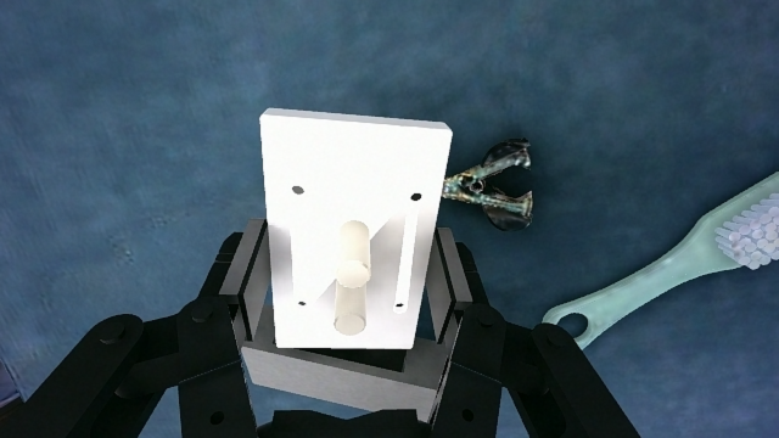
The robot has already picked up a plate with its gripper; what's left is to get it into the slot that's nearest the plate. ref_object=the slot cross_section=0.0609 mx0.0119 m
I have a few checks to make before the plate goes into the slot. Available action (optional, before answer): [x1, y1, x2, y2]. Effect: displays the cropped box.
[120, 30, 500, 410]
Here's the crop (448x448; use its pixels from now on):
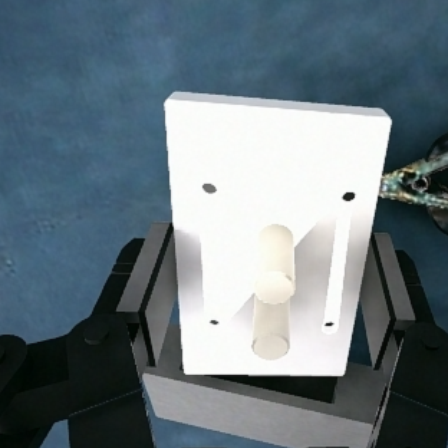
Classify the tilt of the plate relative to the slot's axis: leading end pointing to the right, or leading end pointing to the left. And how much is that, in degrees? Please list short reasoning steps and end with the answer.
Leading end at (266, 365)
50 mm back along its center line: (272, 255)
If it were straight, that would be at (269, 279)
The difference has a component of 3.5 px to the right
At about 3.21 px/mm, that's 3.5 / 3.21 = 1.1 mm
Its back end leans asin(1.1 / 50) = 1° that way, so its leading end points to the left
Final answer: 1° left
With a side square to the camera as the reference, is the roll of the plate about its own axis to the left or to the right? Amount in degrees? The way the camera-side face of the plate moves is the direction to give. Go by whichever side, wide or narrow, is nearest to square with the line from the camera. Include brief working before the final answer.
Across its leading end, its midline runs from (186, 364) to (342, 365)
Square to the camera, that would run from (186, 363) to (343, 366)
So it's rolled about 1° to the right
Final answer: 1° right
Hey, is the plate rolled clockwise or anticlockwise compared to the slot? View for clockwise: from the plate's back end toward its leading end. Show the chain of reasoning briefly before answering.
Across its leading end, its midline runs from (186, 364) to (342, 365)
Matched to the slot, that would run from (191, 350) to (343, 380)
So it's rolled about 13° anticlockwise
Final answer: Anticlockwise
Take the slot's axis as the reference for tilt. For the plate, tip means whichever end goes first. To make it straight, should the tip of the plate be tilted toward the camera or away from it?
The tip should be tilted 13° away from the camera.
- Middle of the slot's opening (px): (259, 372)
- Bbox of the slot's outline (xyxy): [178, 342, 338, 404]
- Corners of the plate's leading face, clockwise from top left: (188, 353), (341, 355), (344, 376), (183, 375)
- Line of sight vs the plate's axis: 42°
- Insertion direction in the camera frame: [-0.10, 0.74, 0.66]
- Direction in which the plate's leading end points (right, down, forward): [-0.10, 0.87, 0.48]
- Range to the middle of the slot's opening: 17.5 cm
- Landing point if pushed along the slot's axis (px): (266, 372)
